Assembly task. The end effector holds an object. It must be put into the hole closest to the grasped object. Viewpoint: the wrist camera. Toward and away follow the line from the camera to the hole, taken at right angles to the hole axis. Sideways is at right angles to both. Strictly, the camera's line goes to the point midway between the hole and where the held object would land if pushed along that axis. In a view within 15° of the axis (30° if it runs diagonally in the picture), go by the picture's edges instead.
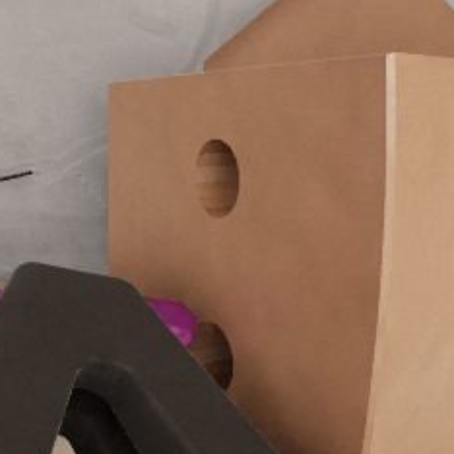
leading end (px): (185, 327)
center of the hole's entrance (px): (211, 357)
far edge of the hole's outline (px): (192, 360)
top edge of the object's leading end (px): (183, 300)
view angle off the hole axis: 58 degrees
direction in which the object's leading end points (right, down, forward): [0.89, 0.17, 0.42]
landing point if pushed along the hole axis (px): (204, 324)

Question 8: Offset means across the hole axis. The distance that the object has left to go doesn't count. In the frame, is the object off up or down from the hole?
up

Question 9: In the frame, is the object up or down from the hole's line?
It's up from the line in the frame.

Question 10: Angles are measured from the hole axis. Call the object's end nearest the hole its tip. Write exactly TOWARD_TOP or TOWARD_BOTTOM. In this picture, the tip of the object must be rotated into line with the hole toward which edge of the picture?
TOWARD_TOP
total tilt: 10 degrees
